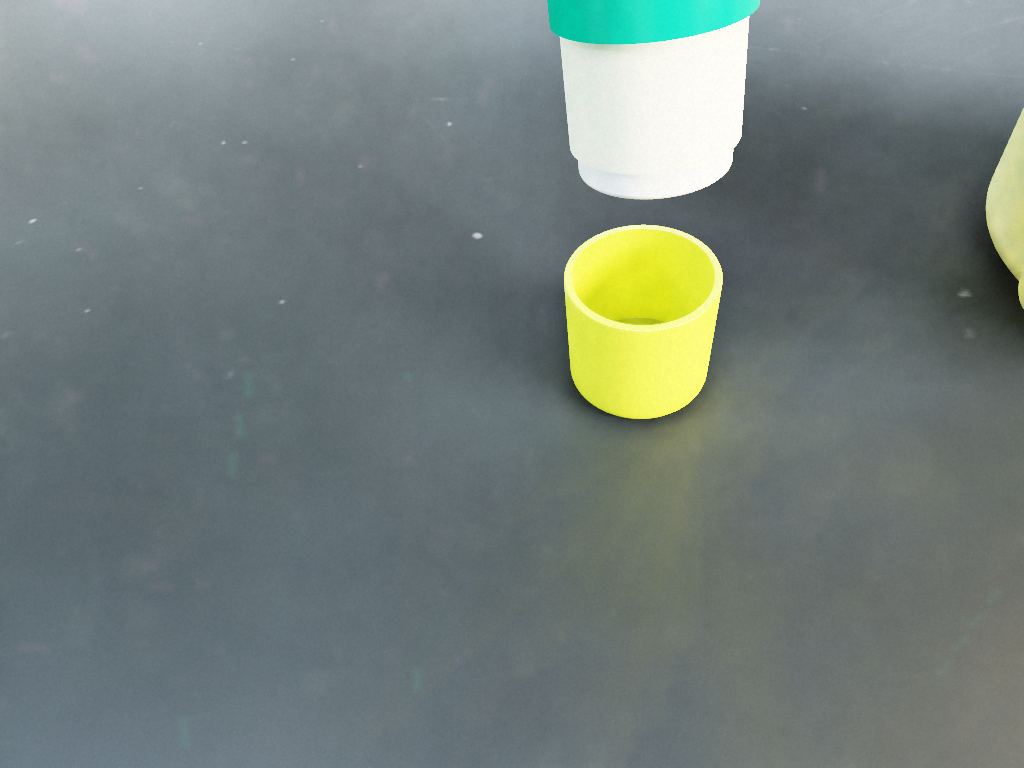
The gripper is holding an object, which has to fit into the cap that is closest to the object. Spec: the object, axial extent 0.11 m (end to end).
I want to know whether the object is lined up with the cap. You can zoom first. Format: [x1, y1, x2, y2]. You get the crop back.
[350, 0, 800, 450]
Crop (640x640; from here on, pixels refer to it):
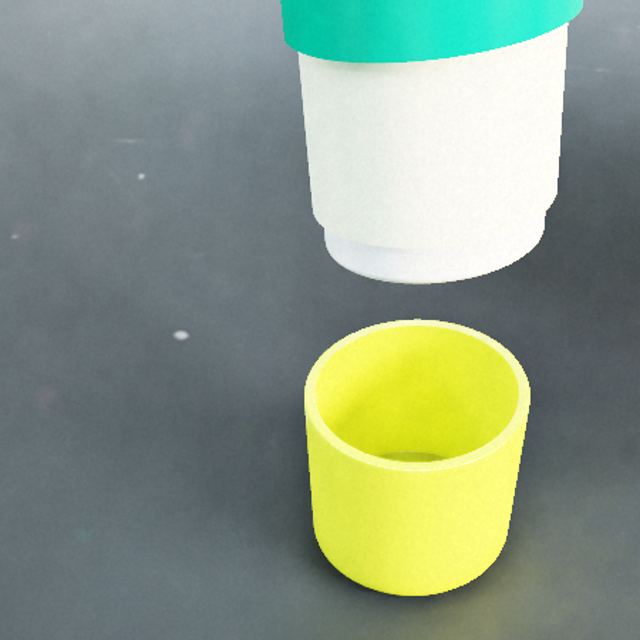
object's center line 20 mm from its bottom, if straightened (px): (442, 65)
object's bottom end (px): (432, 236)
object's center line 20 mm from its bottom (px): (429, 53)
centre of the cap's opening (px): (415, 389)
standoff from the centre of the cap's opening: 26.3 mm

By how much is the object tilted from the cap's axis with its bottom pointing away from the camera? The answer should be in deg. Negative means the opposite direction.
-9.6
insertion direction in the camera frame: [0.10, 0.63, 0.77]

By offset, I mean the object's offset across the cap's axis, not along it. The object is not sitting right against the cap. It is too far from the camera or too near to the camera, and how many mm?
Too near to the camera, by 2.7 mm.

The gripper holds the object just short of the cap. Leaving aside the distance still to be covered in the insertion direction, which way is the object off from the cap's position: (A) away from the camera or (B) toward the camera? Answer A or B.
B

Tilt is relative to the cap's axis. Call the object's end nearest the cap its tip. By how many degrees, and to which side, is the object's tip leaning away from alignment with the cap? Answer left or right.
3.8 degrees, right
